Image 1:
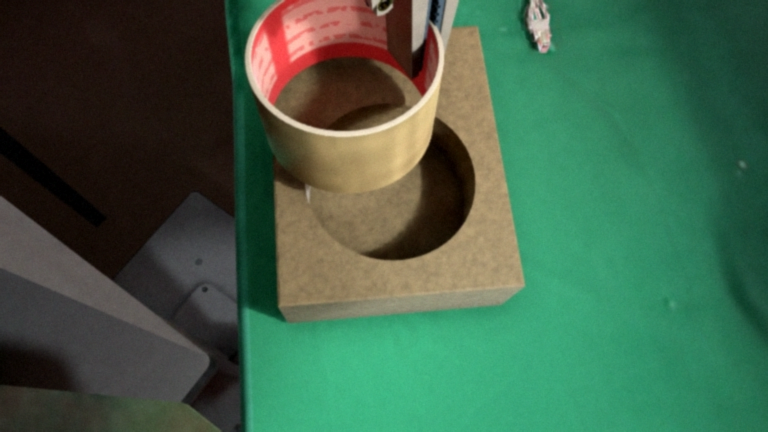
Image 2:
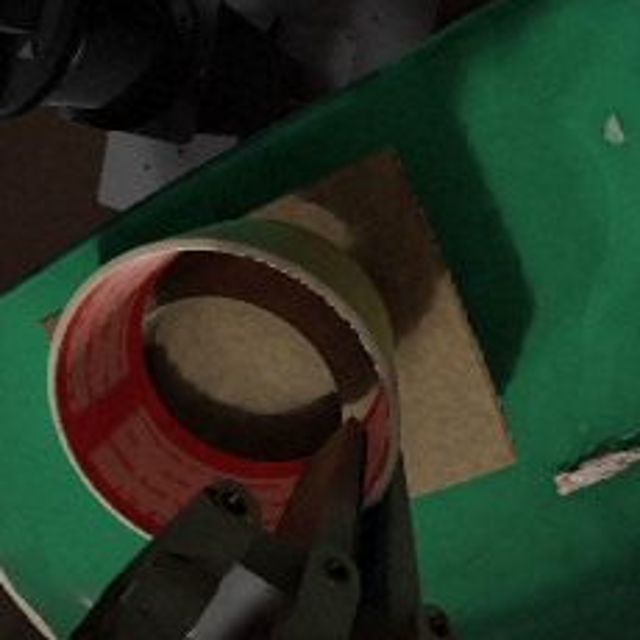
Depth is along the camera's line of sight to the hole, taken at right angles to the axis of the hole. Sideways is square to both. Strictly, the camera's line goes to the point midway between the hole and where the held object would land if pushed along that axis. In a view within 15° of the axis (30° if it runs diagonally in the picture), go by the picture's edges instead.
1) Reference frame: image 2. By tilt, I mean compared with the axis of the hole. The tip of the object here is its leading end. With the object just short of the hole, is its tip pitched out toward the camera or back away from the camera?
Back away from the camera
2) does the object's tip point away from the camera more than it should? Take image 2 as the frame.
yes
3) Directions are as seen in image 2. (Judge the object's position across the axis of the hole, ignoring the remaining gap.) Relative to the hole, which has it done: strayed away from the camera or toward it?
toward
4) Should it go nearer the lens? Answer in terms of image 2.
No
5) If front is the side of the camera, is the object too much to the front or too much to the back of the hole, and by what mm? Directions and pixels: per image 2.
Too much to the front, 32.9 mm.
